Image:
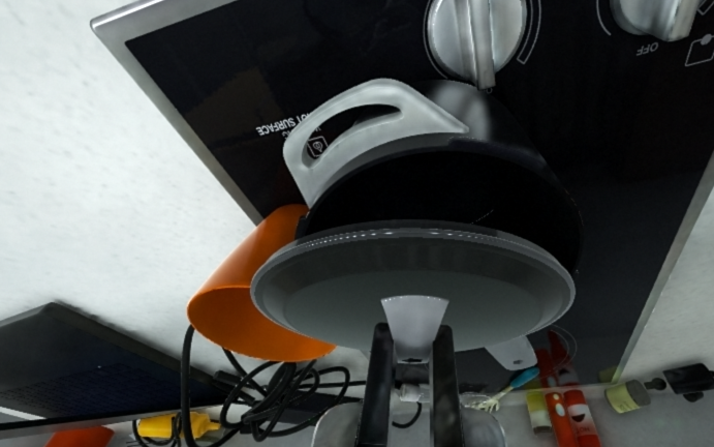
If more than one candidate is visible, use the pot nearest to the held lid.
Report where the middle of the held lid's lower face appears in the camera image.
(413, 303)
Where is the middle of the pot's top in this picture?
(439, 272)
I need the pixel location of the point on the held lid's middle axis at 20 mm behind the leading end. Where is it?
(413, 357)
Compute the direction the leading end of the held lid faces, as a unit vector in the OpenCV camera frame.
[0.00, -0.85, 0.53]
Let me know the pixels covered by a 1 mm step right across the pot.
2.4
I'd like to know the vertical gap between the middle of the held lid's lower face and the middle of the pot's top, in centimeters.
1.50 cm
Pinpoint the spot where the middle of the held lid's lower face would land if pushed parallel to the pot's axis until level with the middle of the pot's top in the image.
(413, 274)
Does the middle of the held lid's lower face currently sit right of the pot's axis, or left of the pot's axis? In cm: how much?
left, 1.07 cm
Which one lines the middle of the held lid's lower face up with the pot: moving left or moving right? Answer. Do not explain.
right
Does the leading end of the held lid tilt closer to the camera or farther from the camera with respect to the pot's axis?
closer
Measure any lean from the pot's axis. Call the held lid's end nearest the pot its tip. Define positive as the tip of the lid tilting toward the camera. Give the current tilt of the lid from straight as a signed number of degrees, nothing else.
13.2
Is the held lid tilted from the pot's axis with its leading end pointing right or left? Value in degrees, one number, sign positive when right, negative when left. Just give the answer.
+0.3
